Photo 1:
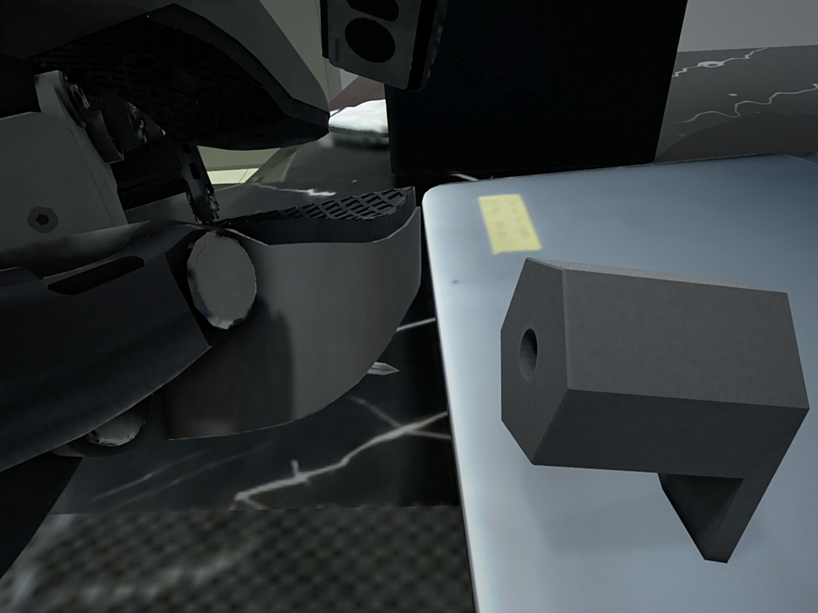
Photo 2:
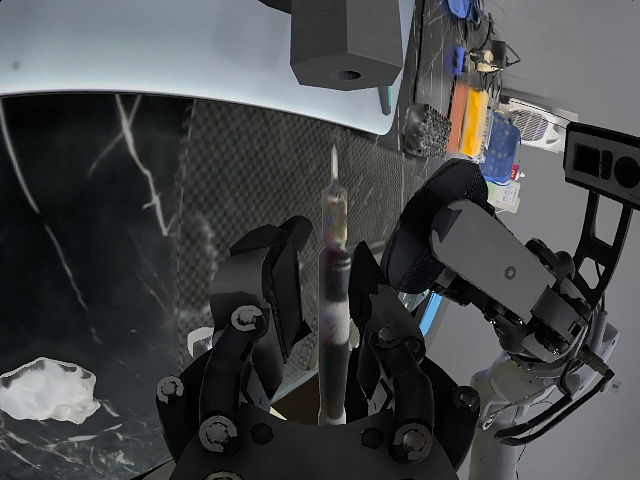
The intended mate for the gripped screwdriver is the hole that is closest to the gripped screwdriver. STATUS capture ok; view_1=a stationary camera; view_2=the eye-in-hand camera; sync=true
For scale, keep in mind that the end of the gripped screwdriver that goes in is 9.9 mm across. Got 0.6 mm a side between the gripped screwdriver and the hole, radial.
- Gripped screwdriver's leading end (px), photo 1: (399, 370)
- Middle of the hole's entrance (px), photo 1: (527, 354)
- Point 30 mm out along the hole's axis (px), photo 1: (388, 341)
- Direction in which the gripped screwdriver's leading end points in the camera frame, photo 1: [0.99, 0.12, 0.12]
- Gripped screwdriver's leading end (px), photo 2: (334, 143)
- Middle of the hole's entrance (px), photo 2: (346, 75)
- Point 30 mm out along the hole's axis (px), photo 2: (347, 150)
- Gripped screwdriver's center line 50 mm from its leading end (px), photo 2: (334, 267)
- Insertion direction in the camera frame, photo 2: [0.00, -0.98, -0.22]
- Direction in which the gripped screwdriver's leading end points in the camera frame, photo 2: [-0.01, -0.98, -0.19]
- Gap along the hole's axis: 26.9 mm
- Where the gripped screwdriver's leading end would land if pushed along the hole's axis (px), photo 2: (334, 79)
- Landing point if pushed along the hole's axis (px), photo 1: (520, 380)
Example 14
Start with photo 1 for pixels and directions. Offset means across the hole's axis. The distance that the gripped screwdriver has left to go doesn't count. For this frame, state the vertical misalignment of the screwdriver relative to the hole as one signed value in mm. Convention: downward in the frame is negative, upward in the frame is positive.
-5.8 mm
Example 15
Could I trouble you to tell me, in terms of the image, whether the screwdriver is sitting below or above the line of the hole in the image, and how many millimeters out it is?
Below, 5.8 mm
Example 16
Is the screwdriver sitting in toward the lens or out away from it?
out
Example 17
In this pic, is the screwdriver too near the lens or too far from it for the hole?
Too far
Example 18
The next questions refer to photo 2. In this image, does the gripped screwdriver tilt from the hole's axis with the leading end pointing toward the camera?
No
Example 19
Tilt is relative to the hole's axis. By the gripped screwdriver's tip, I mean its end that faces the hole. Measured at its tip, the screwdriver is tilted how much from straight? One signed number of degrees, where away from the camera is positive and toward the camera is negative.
+2°
